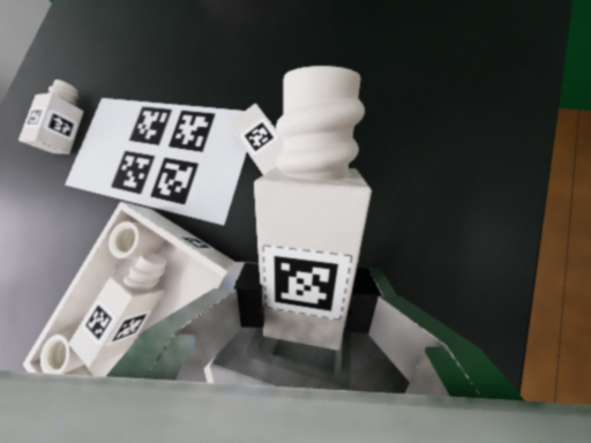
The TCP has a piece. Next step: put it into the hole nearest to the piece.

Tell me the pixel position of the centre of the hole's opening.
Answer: (305, 323)
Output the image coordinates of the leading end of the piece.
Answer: (305, 311)
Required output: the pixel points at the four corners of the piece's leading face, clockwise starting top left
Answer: (280, 284), (337, 292), (339, 351), (262, 337)
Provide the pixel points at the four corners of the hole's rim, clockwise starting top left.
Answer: (282, 290), (344, 304), (340, 375), (256, 349)
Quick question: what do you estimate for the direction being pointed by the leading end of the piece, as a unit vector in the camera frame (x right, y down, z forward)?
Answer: [-0.03, 0.91, 0.42]
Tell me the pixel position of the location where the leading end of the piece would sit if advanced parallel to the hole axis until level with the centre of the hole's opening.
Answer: (304, 318)
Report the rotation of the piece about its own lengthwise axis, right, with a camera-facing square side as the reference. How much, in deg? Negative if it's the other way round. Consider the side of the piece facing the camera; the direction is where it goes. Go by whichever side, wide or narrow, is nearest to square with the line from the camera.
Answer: -4
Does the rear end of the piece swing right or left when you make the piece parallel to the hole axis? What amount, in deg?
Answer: right, 1°
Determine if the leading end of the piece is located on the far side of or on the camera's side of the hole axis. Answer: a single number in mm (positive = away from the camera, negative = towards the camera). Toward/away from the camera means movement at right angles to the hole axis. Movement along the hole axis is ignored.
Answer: 3
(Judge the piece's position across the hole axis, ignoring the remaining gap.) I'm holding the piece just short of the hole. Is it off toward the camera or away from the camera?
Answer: It's off away from the camera.
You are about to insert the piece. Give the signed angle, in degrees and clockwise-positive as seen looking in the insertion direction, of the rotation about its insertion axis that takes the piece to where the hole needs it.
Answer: +5°
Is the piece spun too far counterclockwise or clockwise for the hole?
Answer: Counterclockwise
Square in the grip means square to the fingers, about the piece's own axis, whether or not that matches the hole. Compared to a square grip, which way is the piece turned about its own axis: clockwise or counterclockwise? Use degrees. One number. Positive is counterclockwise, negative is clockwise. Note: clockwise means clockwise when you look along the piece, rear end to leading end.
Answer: -8
